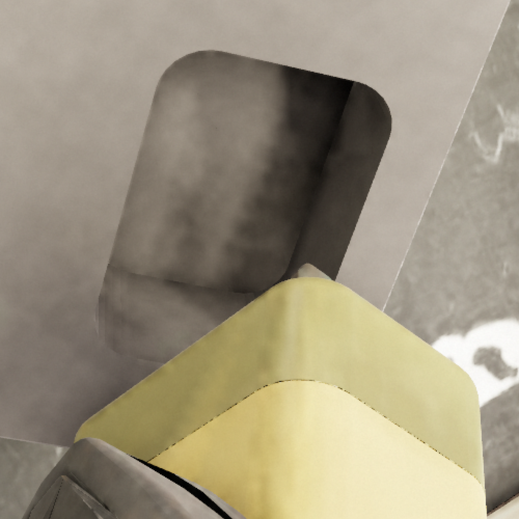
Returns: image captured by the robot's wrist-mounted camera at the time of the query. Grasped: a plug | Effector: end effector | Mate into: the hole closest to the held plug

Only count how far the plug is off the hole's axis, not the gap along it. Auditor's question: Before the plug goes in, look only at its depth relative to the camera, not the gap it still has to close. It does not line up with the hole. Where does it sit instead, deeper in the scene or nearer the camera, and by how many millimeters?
Deeper in the scene, 6.9 mm
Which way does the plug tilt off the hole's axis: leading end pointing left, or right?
Right
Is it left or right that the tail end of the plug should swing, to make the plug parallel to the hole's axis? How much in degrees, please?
13° right
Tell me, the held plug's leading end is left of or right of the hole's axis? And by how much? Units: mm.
3.0 mm right
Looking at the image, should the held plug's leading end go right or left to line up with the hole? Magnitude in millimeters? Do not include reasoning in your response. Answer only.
3.0 mm left
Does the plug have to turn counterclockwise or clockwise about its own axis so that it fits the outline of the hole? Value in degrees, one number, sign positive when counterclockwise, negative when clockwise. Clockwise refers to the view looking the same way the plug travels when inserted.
25
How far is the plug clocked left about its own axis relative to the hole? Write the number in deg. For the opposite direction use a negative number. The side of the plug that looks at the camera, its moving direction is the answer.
-25
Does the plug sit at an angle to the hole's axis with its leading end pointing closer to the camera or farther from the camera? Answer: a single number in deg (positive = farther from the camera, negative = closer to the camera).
-11
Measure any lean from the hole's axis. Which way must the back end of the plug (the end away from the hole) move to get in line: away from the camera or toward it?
Toward it
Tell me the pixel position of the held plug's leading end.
(278, 299)
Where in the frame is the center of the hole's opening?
(237, 227)
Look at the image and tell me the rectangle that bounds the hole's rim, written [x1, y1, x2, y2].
[84, 39, 406, 386]
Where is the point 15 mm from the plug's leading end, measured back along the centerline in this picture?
(268, 400)
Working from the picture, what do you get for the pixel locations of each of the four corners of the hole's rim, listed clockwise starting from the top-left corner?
(169, 39), (406, 92), (294, 386), (84, 349)
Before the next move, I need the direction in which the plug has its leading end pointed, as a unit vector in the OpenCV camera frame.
[0.13, -0.67, 0.73]
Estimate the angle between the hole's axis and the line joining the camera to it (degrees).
31
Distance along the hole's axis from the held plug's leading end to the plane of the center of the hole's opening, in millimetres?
6.2 mm
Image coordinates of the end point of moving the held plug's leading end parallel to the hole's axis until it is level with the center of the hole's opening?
(271, 270)
